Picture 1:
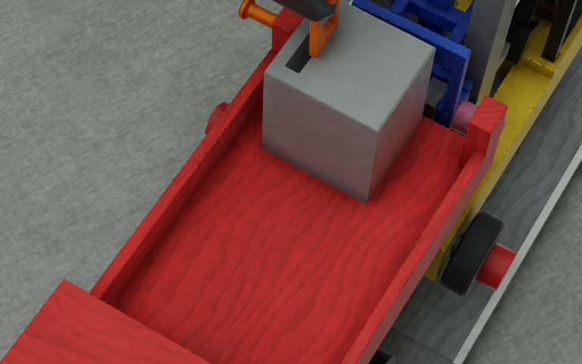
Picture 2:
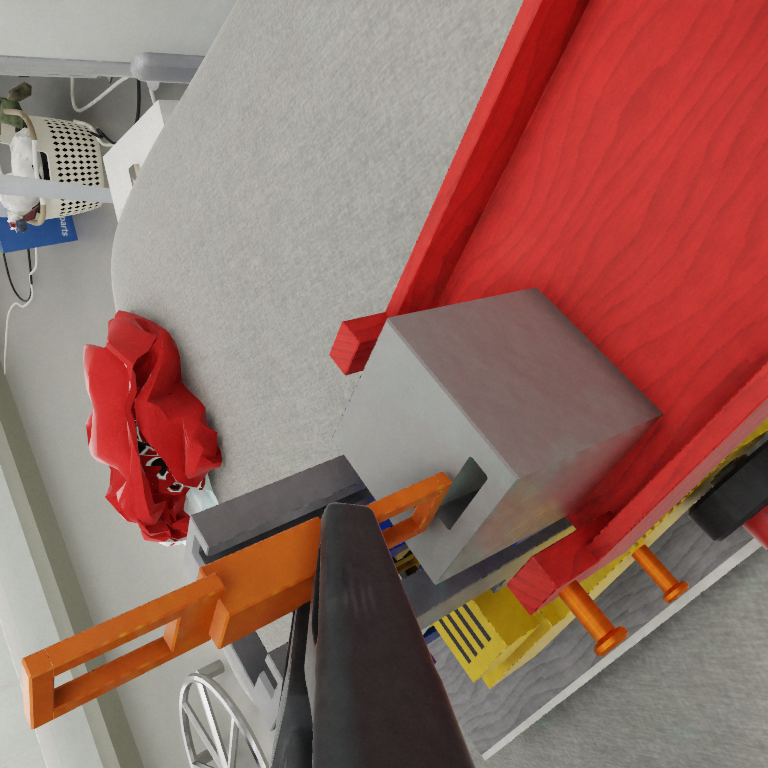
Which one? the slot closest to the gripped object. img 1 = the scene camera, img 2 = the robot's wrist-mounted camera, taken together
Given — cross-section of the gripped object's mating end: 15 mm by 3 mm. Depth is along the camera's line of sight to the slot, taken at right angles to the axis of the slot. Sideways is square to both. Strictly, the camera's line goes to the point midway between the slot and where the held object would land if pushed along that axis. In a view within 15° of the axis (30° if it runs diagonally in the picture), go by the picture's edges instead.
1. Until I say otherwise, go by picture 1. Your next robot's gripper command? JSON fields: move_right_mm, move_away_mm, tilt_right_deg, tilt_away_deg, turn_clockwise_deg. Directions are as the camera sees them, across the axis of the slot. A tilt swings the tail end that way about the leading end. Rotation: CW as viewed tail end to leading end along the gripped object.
{"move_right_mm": -5.2, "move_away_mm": -3.8, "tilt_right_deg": 1, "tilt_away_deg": -1, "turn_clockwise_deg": 4}
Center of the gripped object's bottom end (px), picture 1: (324, 39)
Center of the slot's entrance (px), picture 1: (306, 50)
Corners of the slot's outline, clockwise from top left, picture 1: (313, 26), (327, 34), (299, 73), (284, 66)
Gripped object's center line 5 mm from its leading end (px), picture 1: (324, 29)
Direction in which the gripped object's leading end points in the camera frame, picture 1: [-0.01, 0.51, 0.86]
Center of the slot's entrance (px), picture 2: (459, 494)
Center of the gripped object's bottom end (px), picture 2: (434, 501)
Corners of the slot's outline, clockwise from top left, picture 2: (470, 455), (488, 477), (449, 531), (433, 509)
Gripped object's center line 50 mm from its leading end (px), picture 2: (192, 616)
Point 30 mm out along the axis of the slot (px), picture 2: (325, 552)
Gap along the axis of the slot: 0.9 mm
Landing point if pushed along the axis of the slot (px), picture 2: (438, 499)
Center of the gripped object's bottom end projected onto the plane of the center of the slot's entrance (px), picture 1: (323, 41)
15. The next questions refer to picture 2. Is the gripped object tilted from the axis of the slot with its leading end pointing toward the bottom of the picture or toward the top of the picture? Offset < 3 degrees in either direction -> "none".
none
